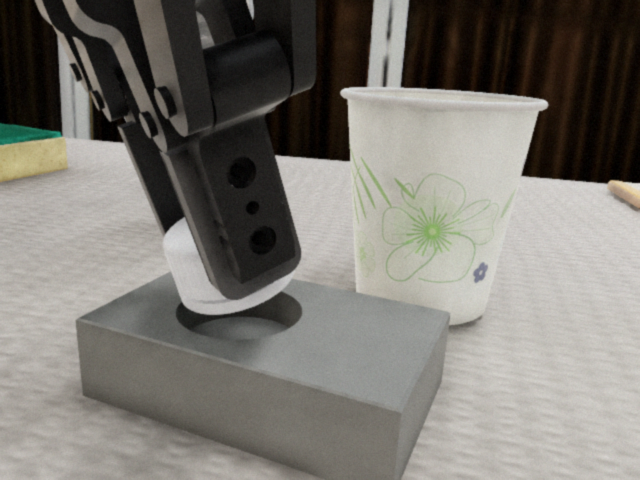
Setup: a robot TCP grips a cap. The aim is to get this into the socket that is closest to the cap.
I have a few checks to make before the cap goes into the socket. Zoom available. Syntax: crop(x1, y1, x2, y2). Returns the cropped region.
crop(90, 190, 340, 440)
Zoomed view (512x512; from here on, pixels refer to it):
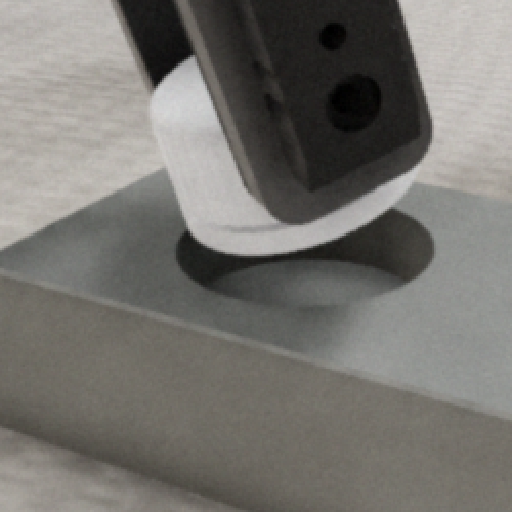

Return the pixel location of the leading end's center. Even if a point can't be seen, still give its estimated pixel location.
[304, 185]

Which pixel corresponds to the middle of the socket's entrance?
[307, 244]

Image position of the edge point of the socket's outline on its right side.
[434, 242]

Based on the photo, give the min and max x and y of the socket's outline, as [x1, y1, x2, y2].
[176, 194, 434, 306]

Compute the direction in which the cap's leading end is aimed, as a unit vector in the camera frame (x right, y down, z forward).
[0.20, 0.87, 0.45]

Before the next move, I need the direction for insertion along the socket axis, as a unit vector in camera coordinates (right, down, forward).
[-0.05, 0.95, 0.31]

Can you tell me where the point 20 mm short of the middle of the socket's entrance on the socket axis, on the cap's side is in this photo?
[307, 106]

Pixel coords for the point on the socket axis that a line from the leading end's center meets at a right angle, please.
[307, 185]

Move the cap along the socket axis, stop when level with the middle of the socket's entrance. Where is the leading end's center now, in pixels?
[304, 244]

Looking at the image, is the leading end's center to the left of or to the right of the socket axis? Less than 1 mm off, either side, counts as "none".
none

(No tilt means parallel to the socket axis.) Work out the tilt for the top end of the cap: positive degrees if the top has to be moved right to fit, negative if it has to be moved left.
+15.5°

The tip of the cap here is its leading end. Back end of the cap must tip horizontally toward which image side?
Right

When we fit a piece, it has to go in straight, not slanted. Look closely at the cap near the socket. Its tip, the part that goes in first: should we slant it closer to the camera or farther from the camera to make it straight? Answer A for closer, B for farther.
A
